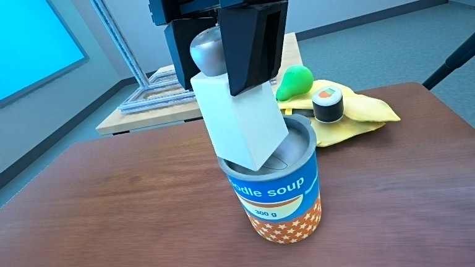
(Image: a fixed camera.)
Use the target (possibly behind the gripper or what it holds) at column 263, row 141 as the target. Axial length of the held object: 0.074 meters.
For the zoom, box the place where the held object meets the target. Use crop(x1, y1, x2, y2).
crop(160, 0, 390, 230)
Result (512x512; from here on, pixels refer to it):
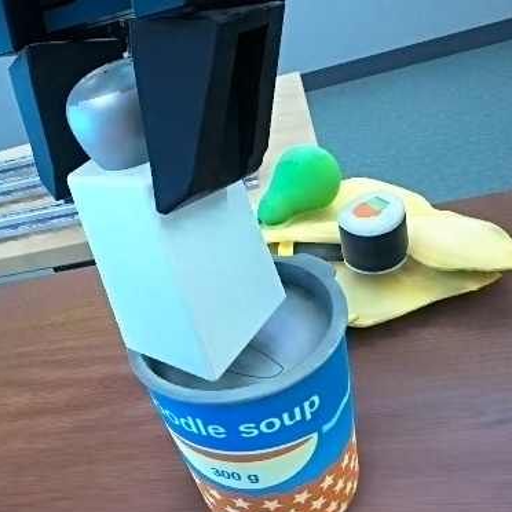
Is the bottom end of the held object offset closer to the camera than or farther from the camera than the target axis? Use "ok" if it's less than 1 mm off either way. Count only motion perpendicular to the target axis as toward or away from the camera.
closer
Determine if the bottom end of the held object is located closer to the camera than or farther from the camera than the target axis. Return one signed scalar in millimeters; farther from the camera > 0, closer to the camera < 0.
-3.1
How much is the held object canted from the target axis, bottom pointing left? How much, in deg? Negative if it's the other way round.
-1.4
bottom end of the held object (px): (205, 323)
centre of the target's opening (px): (230, 315)
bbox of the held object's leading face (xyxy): [125, 276, 289, 385]
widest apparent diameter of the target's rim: 198 px
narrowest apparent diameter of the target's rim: 122 px
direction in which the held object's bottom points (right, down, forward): [0.31, 0.77, 0.56]
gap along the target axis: 2.3 mm
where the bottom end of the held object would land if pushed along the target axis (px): (207, 329)
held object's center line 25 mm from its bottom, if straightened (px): (182, 253)
